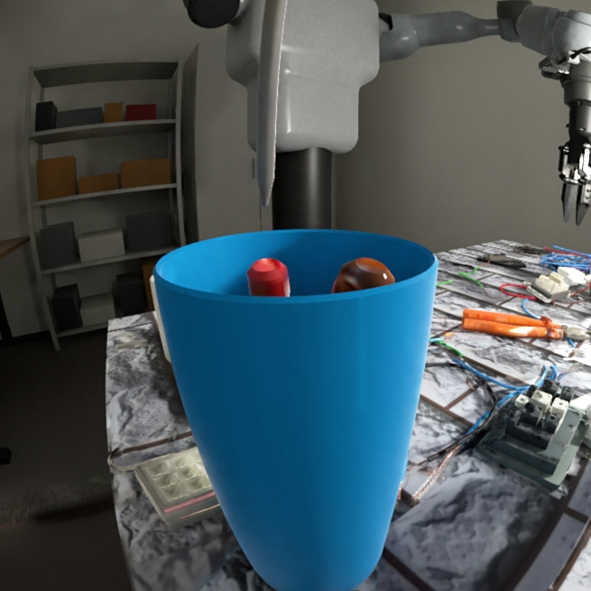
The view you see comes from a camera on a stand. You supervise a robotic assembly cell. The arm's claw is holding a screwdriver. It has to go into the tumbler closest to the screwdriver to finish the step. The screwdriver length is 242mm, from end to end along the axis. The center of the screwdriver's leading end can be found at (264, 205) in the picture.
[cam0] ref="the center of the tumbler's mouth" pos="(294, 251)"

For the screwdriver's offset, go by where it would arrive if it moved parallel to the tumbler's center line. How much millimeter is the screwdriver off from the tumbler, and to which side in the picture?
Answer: 9 mm to the left
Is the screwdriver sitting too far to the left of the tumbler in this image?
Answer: Yes
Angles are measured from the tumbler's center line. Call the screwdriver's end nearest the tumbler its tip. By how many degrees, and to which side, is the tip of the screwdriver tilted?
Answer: 7.5° to the left
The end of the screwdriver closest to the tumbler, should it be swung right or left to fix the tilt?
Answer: It should be swung right.
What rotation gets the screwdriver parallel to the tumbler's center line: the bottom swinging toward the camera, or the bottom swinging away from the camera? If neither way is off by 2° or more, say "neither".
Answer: toward
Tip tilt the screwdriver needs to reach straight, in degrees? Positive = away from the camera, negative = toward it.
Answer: -25.2°
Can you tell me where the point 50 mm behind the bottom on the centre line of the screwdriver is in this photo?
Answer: (290, 29)
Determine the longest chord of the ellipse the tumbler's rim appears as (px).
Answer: 269 px
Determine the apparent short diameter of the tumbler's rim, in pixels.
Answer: 65 px
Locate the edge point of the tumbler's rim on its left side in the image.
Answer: (165, 257)
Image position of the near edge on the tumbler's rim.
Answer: (305, 296)
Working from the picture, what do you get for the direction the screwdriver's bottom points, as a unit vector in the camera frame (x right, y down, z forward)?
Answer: [-0.21, 0.75, 0.63]
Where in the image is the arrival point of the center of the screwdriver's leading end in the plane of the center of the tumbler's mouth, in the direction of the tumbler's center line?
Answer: (266, 251)
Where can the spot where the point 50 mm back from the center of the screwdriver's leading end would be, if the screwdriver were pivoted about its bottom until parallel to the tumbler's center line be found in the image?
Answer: (265, 42)
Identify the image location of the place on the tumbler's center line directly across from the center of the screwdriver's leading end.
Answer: (293, 204)
